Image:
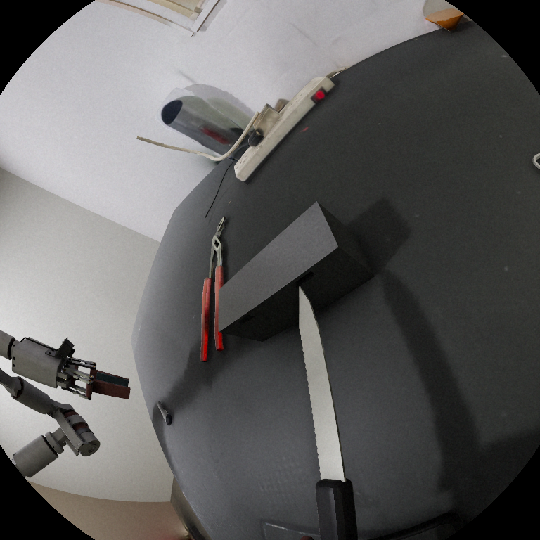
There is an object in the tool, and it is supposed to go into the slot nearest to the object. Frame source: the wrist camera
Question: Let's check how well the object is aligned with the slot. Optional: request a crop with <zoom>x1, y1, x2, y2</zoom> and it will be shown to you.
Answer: <zoom>240, 230, 360, 350</zoom>
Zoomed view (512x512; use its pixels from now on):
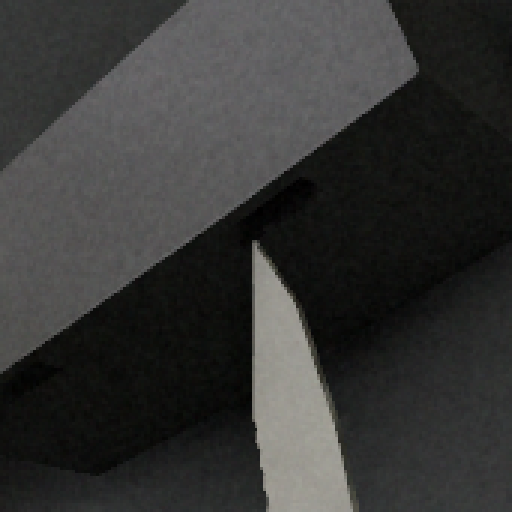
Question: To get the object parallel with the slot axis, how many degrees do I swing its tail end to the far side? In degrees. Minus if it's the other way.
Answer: 4
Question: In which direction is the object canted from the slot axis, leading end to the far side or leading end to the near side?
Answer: far side
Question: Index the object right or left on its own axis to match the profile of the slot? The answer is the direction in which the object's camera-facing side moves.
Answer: right
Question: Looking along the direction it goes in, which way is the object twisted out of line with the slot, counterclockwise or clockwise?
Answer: It's twisted 15° counterclockwise out of line.
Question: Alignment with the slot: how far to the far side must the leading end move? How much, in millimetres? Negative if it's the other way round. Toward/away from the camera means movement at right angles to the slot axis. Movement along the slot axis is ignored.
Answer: 3.7
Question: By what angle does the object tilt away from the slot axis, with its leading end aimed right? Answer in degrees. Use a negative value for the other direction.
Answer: 1
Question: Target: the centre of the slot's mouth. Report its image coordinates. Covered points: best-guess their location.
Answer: (270,214)
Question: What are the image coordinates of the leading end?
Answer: (255,240)
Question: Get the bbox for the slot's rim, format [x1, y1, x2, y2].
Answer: [214, 175, 328, 250]
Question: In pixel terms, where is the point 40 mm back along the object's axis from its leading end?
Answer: (306,500)
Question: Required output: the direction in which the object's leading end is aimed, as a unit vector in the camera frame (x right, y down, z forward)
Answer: [-0.08, -0.74, 0.67]
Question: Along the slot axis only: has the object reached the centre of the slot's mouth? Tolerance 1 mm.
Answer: no
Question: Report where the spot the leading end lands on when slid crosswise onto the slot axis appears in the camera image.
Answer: (279,248)
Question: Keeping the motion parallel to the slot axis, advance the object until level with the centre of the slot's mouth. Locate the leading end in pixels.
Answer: (247,205)
